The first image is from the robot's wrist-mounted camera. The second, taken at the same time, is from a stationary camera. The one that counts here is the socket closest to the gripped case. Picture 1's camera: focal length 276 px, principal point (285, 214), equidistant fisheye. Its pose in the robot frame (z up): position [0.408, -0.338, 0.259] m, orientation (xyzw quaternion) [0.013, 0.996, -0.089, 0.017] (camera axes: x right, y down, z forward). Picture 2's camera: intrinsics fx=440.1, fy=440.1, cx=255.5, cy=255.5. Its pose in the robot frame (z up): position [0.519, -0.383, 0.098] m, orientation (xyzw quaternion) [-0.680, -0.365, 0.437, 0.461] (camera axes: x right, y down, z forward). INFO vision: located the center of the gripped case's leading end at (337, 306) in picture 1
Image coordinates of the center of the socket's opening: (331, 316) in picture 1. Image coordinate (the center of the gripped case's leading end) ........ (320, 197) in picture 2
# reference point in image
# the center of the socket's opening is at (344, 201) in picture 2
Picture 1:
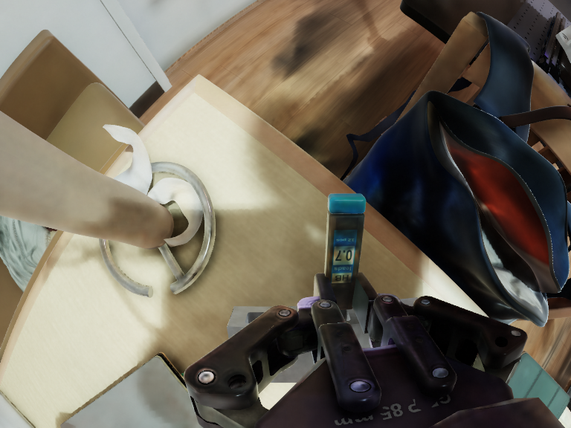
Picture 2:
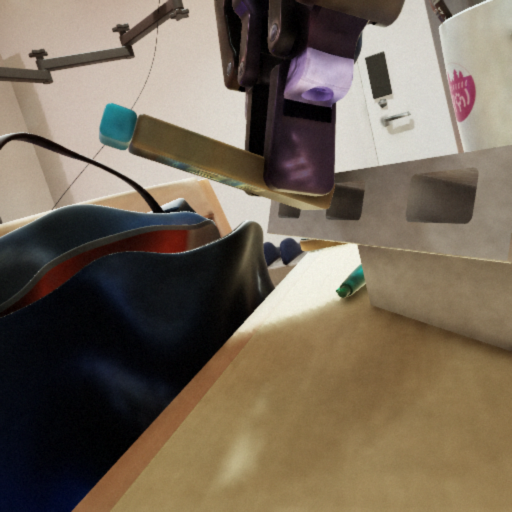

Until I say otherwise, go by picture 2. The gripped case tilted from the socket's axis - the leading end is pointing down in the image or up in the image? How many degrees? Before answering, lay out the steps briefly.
Leading end at (320, 197)
50 mm back along its center line: (182, 150)
If it were straight, that would be at (178, 174)
The difference has a component of 24.5 px up in the image
At about 3.3 px/mm, that's 24.5 / 3.3 = 7.4 mm
Its rear end leans asin(7.4 / 50) = 9° that way, so its leading end points down in the image
Answer: Down, 9 degrees
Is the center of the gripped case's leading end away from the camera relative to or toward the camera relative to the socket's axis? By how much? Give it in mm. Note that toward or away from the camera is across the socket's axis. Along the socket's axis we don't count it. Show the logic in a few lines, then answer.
Picture 2: leading end at (320, 197), socket at (344, 201)
Picture 1: leading end at (337, 306), socket at (331, 316)
Let g be the gap along the axis, d the offset away from picture 2's camera, and s the offset downward in picture 2
s ≈ 0.2 mm
In picture 2 it looks 8.2 mm out along the axis: 0.85 g + 0.52 d = 8.2
In picture 1 it looks 3.3 mm across the axis (right is positive): 1.0 d - 0.04 s = 3.3
Solving: g = 7.6 mm, d = 3.3 mm
Answer: Away, 3.3 mm
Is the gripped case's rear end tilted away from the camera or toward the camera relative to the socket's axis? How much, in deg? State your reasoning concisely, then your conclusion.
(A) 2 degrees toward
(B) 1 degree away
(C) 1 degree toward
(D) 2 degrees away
If it were straight, the gripped case would be seen about 62° from end-on
It's seen about 64° from end-on
Its rear end leans 64 - 62 = 2° away from the camera, so its leading end points toward the camera
Answer: D
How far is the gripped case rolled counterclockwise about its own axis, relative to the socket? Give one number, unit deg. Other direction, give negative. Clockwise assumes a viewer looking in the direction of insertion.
1
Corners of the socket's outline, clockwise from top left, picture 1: (313, 311), (347, 309), (350, 320), (314, 322)
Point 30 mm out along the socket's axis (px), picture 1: (333, 275)
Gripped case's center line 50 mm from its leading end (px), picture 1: (344, 237)
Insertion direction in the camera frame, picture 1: [0.04, 0.97, 0.23]
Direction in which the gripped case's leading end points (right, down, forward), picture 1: [0.02, 0.93, 0.38]
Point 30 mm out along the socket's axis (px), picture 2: (264, 187)
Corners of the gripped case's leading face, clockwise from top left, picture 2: (311, 186), (337, 182), (330, 210), (304, 211)
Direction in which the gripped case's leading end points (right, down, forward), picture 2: [0.91, 0.25, 0.35]
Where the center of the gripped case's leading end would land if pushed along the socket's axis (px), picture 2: (339, 200)
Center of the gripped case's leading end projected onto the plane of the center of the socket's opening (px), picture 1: (336, 315)
